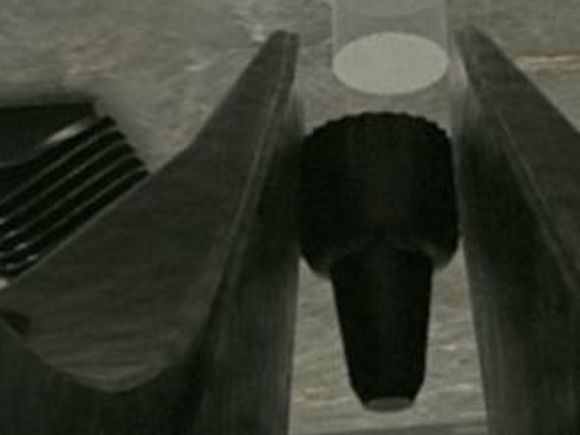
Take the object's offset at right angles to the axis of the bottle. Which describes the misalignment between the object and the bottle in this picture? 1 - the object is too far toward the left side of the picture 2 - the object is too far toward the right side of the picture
1
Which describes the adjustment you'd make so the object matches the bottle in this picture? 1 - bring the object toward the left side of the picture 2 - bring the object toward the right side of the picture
2
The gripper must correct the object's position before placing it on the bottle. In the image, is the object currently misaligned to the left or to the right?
To the left
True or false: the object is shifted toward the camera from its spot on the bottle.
False
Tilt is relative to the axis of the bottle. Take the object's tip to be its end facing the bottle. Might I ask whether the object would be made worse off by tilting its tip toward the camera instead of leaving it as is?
Yes
